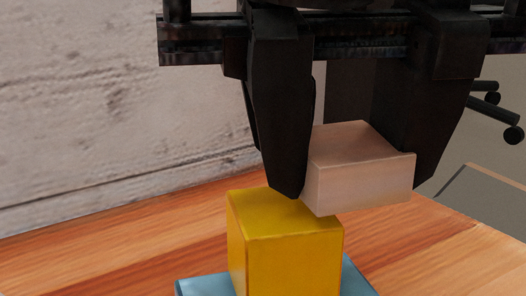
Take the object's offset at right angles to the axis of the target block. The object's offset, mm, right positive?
16.6 mm
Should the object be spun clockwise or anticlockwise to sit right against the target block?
clockwise
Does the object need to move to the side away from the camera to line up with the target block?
No
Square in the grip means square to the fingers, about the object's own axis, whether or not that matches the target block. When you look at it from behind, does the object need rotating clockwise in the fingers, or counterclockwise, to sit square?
clockwise
